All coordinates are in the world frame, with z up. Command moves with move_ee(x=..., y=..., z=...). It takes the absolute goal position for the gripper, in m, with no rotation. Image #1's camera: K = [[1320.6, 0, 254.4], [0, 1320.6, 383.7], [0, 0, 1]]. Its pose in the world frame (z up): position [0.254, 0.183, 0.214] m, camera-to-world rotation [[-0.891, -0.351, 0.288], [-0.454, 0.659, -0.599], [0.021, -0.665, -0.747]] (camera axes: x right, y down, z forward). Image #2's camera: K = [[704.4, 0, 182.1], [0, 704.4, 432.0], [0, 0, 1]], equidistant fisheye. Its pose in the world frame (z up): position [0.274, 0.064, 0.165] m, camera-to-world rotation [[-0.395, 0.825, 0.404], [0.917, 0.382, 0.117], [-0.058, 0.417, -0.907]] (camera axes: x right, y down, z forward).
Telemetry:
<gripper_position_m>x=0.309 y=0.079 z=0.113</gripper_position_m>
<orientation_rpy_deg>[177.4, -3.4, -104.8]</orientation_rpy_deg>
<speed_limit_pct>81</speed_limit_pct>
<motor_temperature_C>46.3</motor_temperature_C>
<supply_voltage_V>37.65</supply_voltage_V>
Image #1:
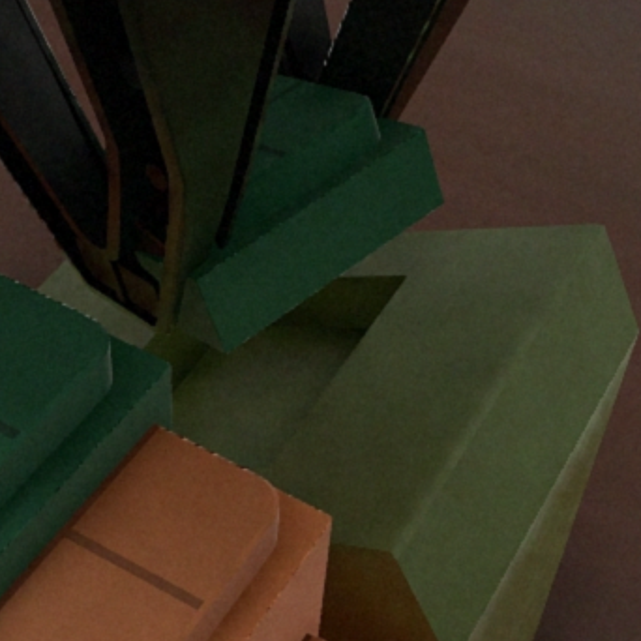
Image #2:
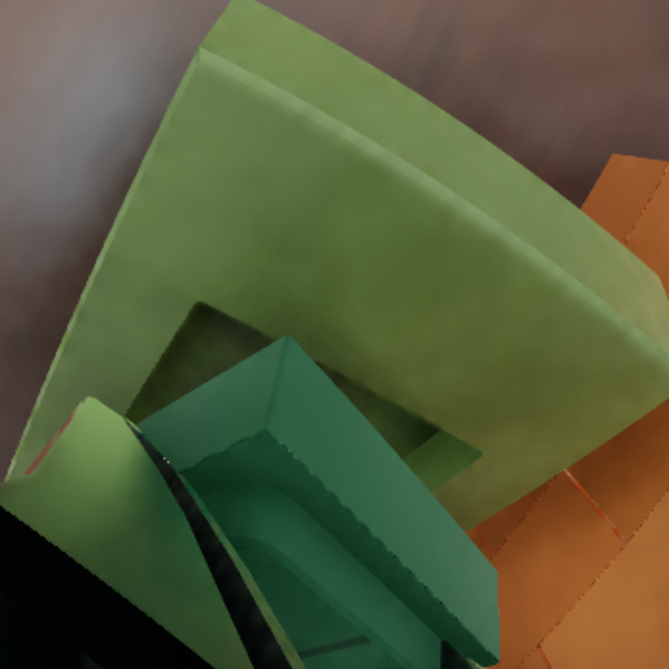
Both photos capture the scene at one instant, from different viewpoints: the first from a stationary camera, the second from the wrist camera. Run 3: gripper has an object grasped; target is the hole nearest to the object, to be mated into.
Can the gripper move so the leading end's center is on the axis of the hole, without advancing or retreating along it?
move_ee(x=0.318, y=0.082, z=0.108)
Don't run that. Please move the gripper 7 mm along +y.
move_ee(x=0.309, y=0.086, z=0.113)
